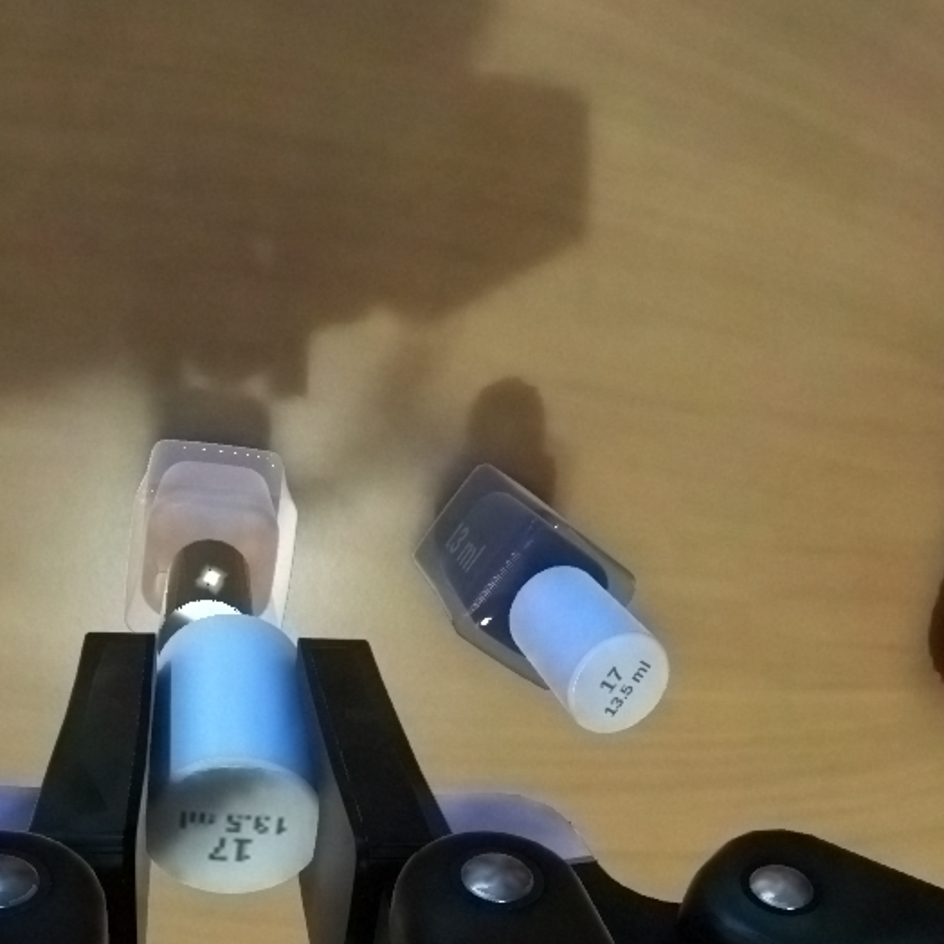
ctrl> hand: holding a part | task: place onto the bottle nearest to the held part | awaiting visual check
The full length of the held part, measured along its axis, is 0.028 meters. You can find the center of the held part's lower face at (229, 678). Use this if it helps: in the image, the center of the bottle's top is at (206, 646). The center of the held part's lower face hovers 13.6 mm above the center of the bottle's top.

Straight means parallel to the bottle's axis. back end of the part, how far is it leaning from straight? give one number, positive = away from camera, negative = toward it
+3.0°
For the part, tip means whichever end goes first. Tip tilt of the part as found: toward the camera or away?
As found, the tip is tilted 3.0° toward the camera.
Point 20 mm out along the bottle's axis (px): (203, 723)
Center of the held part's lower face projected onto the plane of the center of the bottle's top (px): (228, 629)
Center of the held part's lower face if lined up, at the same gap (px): (204, 696)
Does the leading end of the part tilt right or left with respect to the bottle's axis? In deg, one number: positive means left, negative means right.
0.2
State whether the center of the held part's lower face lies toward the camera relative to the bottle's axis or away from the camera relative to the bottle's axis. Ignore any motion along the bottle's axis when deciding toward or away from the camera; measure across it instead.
Toward
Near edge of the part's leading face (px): (230, 612)
